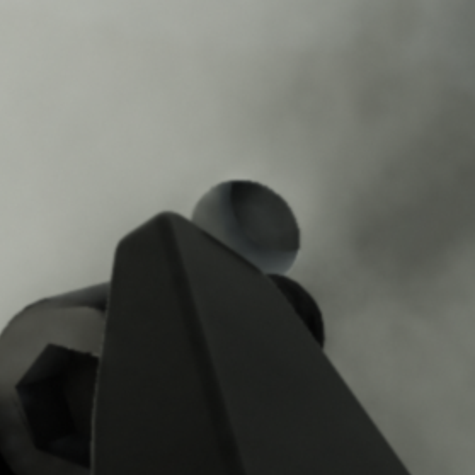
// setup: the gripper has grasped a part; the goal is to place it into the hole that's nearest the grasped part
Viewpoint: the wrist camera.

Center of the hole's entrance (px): (244, 235)
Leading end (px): (274, 327)
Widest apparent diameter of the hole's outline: 113 px
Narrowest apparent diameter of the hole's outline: 100 px
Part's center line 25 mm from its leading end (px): (95, 395)
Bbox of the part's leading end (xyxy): [225, 272, 325, 382]
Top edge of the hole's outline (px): (245, 181)
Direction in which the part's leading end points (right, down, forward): [0.54, -0.07, 0.84]
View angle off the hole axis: 27°
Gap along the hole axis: 7.3 mm
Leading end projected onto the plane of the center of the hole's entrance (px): (303, 294)
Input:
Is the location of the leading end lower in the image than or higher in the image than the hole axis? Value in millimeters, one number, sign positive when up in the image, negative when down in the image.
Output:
-4.2
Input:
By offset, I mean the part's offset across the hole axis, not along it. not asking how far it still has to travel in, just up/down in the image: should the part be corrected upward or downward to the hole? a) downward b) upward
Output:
b
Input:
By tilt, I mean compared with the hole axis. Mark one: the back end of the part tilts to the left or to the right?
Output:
left
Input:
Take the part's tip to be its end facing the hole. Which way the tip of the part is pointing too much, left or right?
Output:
It points too much to the right.
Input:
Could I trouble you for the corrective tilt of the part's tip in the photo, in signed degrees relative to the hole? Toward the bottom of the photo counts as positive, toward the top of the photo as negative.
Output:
-10°
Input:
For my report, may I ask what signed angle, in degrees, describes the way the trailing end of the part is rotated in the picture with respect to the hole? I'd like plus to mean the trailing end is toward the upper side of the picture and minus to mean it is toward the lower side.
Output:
+10°
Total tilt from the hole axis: 13°
